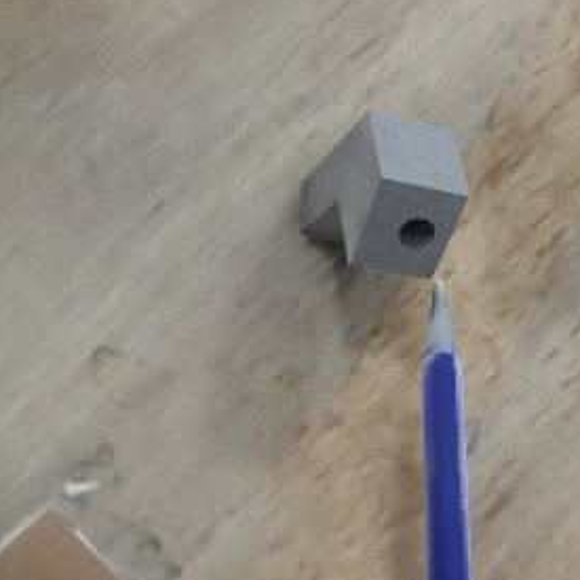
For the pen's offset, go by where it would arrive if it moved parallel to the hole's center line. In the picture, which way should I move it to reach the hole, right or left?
left

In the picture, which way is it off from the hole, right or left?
right

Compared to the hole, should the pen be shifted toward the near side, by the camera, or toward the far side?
Toward the far side, 5 mm.

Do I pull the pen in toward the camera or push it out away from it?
Push it out away from the camera, 5 mm.

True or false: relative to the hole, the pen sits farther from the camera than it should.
False

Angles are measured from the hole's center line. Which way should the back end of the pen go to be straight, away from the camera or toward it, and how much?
Toward the camera, 10 degrees.

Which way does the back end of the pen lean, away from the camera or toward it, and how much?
Away from the camera, 10 degrees.

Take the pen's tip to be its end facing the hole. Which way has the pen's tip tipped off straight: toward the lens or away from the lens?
Toward the lens, by 10°.

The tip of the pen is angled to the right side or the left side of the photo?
It is angled to the right side.

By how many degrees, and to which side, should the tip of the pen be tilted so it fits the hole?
9° to the left

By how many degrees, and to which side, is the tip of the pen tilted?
9° to the right
